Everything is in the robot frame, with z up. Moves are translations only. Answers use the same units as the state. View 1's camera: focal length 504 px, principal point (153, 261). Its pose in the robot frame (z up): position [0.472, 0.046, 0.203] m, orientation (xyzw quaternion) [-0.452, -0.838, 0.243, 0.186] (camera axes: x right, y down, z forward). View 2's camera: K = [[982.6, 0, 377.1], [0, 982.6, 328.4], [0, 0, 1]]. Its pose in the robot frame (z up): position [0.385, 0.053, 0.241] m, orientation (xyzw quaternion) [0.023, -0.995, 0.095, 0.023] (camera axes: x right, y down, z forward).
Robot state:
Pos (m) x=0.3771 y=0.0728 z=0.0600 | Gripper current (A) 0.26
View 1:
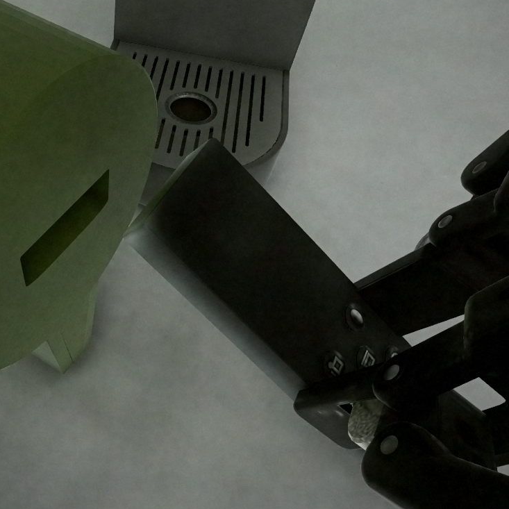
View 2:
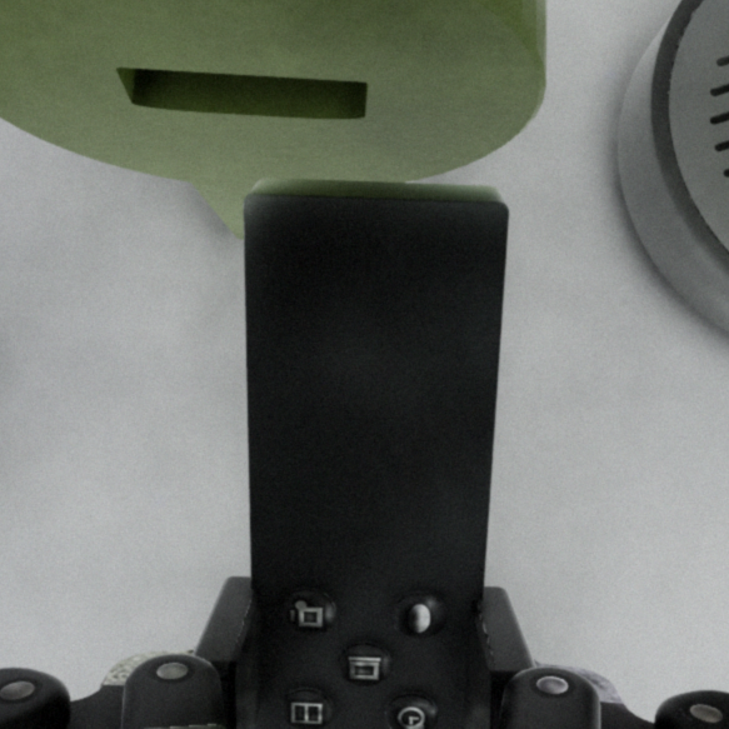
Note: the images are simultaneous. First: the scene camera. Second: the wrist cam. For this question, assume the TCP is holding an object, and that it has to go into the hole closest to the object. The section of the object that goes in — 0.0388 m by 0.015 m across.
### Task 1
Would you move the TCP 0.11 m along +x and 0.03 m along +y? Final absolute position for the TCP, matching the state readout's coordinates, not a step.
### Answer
x=0.4871 y=0.1028 z=0.0600
